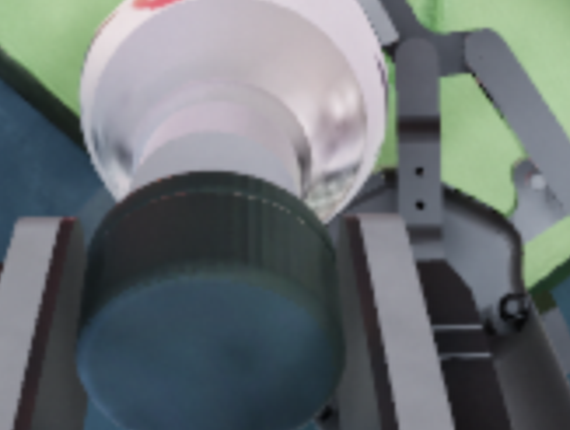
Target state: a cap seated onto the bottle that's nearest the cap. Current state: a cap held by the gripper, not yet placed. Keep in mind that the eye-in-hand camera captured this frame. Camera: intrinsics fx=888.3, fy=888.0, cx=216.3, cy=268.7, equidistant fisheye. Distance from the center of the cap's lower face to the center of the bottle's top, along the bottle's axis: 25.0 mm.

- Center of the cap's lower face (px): (211, 272)
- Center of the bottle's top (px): (213, 214)
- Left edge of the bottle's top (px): (126, 199)
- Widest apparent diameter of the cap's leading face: 250 px
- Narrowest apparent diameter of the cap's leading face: 193 px
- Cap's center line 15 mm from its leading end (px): (210, 357)
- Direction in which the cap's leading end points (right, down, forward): [0.01, -0.64, 0.77]
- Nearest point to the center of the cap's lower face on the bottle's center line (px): (198, 296)
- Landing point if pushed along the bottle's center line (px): (224, 192)

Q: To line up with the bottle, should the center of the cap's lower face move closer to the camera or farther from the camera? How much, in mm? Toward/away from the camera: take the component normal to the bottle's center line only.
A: Farther, 3.8 mm

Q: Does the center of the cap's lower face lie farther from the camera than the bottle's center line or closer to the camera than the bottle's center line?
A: Closer

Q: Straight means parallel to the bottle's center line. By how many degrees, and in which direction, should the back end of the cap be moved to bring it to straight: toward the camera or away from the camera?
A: 10°, toward the camera

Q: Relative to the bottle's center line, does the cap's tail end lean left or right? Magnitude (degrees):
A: Right, 5 degrees
